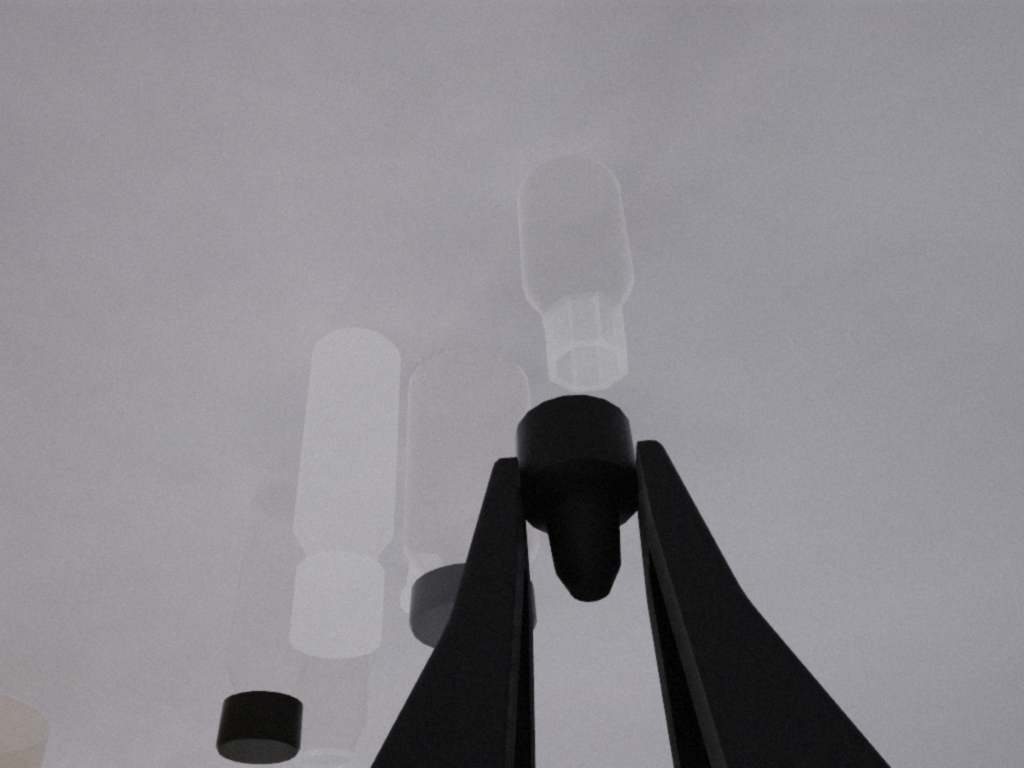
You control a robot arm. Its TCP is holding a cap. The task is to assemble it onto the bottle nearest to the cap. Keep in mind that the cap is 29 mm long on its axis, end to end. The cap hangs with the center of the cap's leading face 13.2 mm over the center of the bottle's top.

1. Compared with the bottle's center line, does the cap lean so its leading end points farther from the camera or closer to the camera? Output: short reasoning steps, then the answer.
If it were straight, the cap would be seen about 55° from end-on
It's seen about 47° from end-on
Its rear end leans 55 - 47 = 8° closer to the camera, so its leading end points farther from the camera
Answer: Farther
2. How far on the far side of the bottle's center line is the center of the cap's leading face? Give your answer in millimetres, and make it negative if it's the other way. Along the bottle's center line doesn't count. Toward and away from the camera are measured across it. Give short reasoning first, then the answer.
Leading end at [573, 435], bottle at [587, 367]
Gap along the axis ≈ 13.2 mm
Pushed straight on, it lands at [566, 370]
Its miss has a component of 1.4 px farther from the camera
Scale that way ≈ 3.78 px/mm
Offset = 1.4 / 3.78 = 0.4 mm
Answer: 0.4
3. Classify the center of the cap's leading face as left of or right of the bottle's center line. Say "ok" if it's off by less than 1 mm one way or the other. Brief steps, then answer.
Leading end at [573, 435], bottle at [587, 367]
Gap along the axis ≈ 13.2 mm
Pushed straight on, it lands at [566, 370]
Its miss has a component of 20.9 px left
Scale that way ≈ 6.03 px/mm
Offset = 20.9 / 6.03 = 3.5 mm
Answer: Left
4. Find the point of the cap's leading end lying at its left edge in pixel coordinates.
[515, 441]
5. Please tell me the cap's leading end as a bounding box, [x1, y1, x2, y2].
[514, 394, 631, 473]
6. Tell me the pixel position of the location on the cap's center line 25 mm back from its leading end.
[585, 565]
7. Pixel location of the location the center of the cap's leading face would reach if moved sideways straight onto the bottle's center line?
[594, 432]
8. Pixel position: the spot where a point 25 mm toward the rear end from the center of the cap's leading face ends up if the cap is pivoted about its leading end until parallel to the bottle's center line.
[586, 579]
